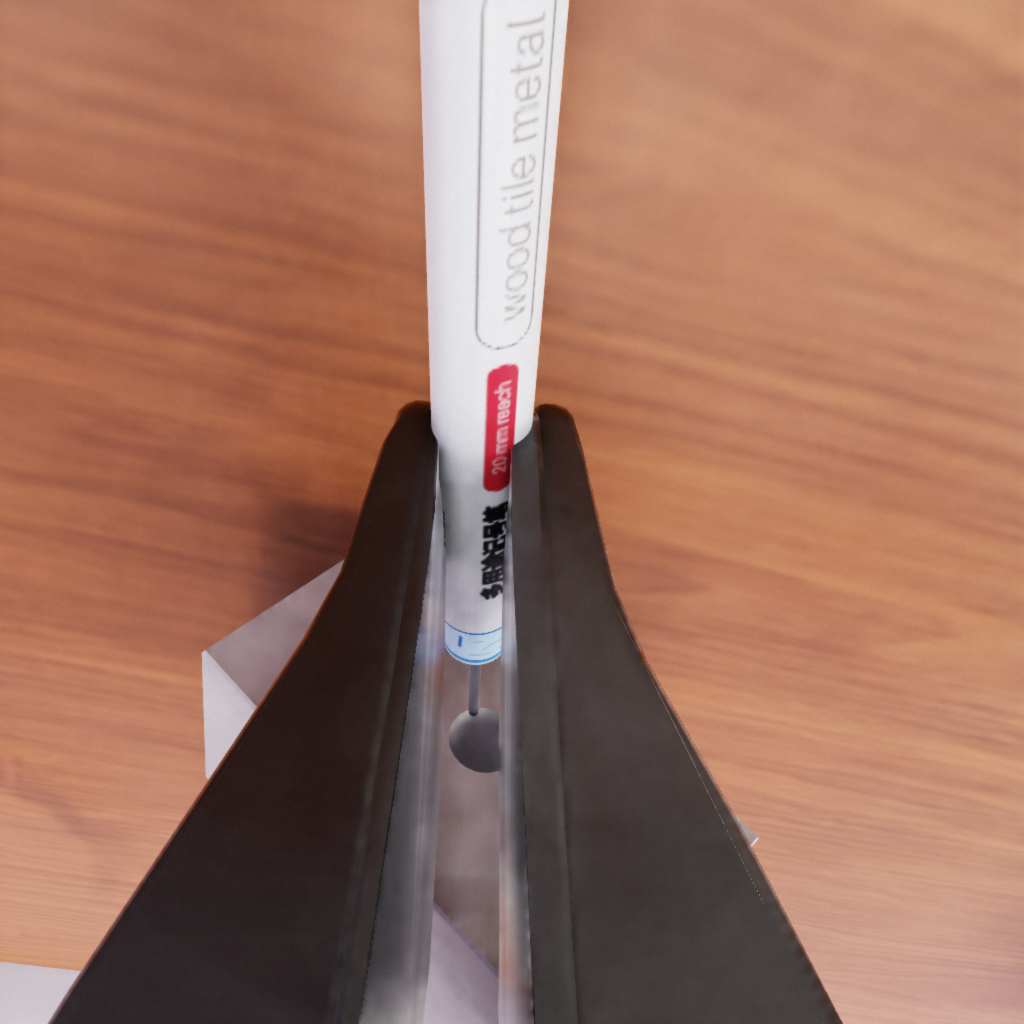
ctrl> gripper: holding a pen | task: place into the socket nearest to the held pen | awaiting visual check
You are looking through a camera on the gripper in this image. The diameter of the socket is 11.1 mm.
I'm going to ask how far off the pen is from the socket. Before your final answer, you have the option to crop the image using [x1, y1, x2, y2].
[380, 620, 620, 860]
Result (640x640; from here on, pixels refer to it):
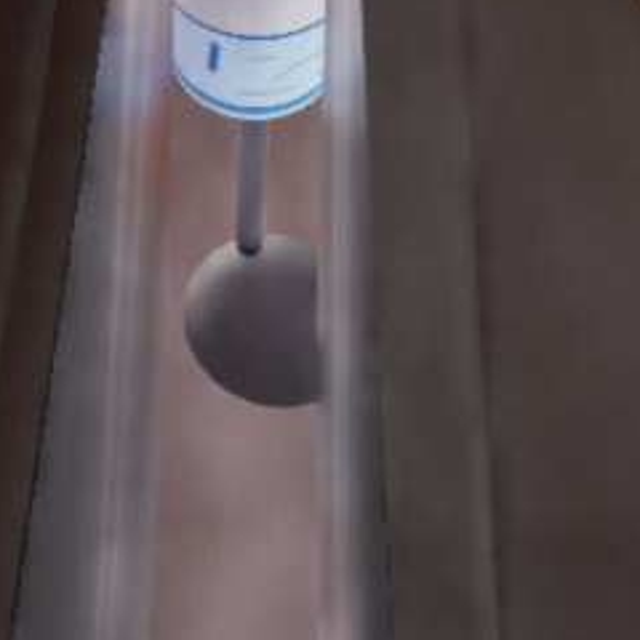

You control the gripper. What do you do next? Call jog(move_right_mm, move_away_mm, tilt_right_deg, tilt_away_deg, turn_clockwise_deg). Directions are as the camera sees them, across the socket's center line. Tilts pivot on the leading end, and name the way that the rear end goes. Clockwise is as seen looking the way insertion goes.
jog(3.0, -2.0, 9, 4, 0)
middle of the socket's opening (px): (276, 319)
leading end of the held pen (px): (249, 250)
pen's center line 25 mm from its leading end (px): (255, 29)
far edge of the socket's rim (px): (306, 241)
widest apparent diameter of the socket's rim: 189 px
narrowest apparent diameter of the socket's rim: 168 px
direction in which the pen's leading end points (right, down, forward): [-0.04, 0.61, 0.79]
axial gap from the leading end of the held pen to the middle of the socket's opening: 2.7 mm
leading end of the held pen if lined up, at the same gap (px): (284, 298)
